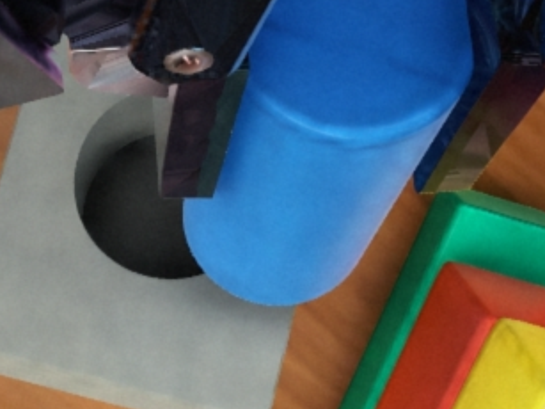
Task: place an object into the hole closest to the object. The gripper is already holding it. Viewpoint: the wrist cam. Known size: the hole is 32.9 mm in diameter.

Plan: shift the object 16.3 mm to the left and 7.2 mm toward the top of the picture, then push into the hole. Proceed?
No. Tilt the object's back end 3.0° to the left and 7.9° toward the bottom of the picture, pivoting on its leading end. Then make that move, and guide it straight in.
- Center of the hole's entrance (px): (172, 180)
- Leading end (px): (275, 217)
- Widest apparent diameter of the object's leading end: 186 px
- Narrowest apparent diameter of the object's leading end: 174 px
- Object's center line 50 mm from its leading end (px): (336, 67)
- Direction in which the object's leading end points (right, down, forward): [-0.02, 0.30, 0.95]
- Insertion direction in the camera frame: [0.03, 0.17, 0.99]
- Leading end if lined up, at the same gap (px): (172, 174)
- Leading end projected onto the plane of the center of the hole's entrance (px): (272, 222)
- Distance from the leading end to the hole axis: 17.8 mm
